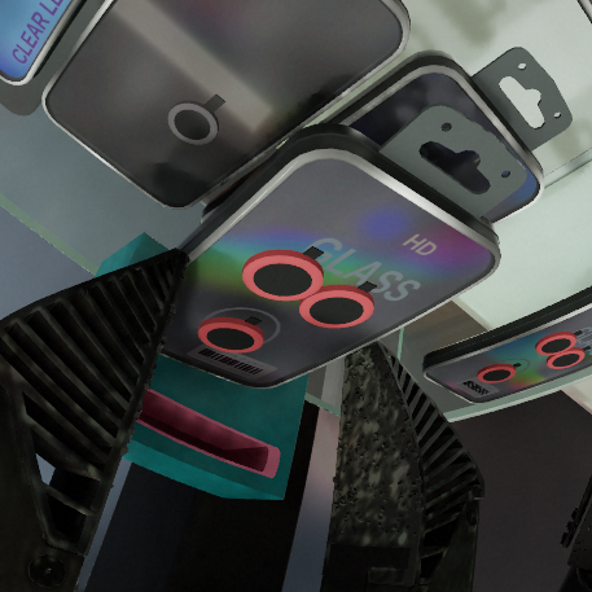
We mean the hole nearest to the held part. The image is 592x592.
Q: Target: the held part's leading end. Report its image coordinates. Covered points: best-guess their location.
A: (189, 354)

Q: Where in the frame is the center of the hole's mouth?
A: (204, 434)

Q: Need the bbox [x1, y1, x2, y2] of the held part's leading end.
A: [118, 315, 253, 386]

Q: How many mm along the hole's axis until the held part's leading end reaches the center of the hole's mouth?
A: 18 mm

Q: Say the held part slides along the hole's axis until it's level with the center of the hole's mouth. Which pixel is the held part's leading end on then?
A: (159, 363)

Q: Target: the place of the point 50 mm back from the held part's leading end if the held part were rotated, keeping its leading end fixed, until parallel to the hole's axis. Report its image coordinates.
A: (309, 313)

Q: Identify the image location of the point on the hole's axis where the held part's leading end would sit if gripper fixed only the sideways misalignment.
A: (238, 431)

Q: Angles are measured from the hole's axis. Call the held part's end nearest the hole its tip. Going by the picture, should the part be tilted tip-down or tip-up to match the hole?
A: tip-up

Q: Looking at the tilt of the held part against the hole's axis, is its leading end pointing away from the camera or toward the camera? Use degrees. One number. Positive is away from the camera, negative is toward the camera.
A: 3

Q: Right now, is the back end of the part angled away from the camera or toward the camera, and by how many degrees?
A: Toward the camera, 3 degrees

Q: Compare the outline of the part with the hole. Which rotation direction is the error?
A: Counterclockwise

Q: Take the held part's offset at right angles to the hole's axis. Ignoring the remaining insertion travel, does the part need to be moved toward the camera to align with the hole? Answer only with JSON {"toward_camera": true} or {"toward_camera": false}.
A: {"toward_camera": false}
